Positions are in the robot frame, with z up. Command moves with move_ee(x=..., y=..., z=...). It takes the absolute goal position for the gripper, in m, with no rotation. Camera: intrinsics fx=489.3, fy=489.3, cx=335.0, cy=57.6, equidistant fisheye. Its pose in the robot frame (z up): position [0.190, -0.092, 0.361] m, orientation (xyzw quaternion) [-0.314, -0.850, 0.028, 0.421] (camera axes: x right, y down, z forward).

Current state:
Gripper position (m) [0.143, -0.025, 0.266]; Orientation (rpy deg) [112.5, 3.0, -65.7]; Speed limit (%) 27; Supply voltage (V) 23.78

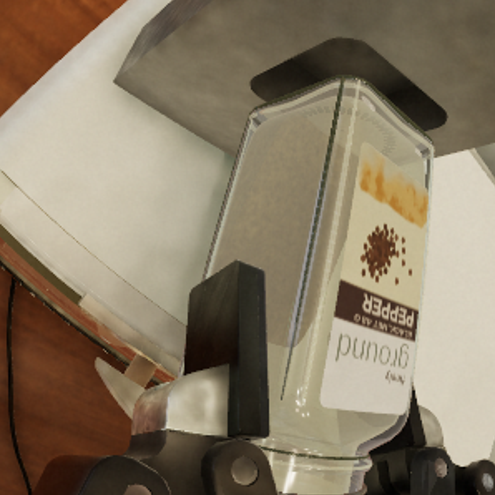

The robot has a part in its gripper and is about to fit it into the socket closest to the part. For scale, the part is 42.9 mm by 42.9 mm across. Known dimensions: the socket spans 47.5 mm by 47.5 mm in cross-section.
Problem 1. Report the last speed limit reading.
27%
